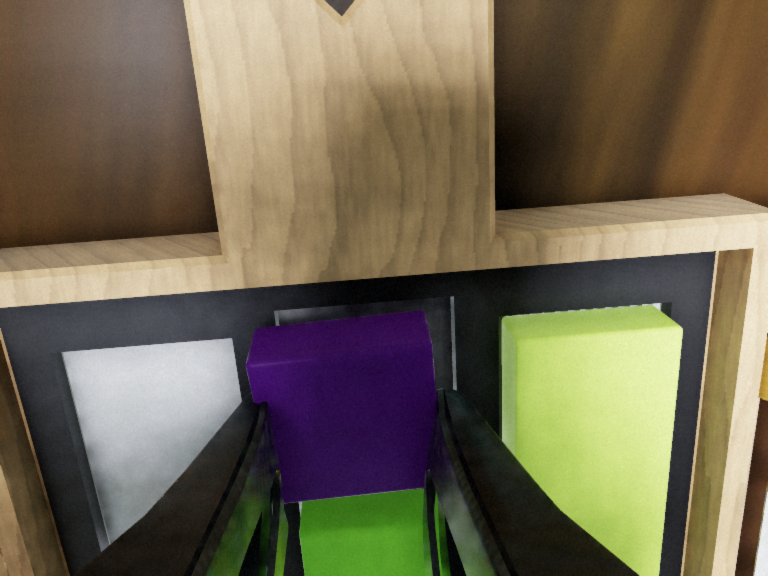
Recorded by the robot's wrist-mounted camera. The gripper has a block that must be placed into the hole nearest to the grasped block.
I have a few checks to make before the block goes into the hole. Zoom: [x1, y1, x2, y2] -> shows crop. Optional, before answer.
[50, 106, 520, 576]
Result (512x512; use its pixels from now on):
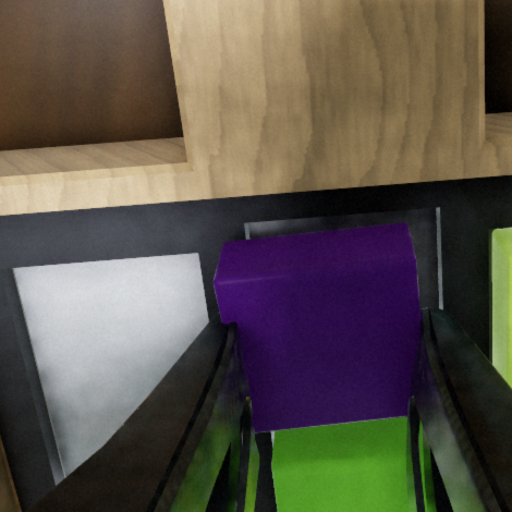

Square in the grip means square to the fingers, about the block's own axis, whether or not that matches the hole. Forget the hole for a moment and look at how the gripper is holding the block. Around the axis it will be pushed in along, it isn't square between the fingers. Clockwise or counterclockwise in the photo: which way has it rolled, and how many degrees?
counterclockwise, 6 degrees

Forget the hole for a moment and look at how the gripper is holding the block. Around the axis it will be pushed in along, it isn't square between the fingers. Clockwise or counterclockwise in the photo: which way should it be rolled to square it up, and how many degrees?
clockwise, 6 degrees

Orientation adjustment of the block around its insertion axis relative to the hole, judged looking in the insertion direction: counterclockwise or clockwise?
clockwise

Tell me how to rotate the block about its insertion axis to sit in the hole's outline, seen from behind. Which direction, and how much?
Clockwise, 2 degrees

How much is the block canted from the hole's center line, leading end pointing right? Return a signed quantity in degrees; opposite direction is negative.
1

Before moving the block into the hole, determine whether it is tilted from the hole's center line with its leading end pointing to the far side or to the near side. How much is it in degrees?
near side, 7 deg

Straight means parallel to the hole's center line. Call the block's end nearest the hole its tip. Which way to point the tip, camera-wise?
Away from the camera.

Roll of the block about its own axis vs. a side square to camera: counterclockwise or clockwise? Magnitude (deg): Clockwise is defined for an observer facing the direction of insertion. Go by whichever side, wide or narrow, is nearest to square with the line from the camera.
counterclockwise, 7 deg

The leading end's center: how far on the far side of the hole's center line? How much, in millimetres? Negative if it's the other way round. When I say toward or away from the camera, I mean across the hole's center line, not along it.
-0.6

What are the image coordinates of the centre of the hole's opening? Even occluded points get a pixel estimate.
(349, 303)

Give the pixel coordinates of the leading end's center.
(326, 307)

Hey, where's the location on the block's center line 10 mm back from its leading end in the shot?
(326, 347)

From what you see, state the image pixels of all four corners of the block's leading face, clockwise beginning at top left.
(222, 240), (407, 219), (419, 367), (252, 386)

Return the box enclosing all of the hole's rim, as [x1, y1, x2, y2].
[242, 206, 445, 392]

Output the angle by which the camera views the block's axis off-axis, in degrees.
34 deg

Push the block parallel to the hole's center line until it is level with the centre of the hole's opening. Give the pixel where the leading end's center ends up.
(326, 300)
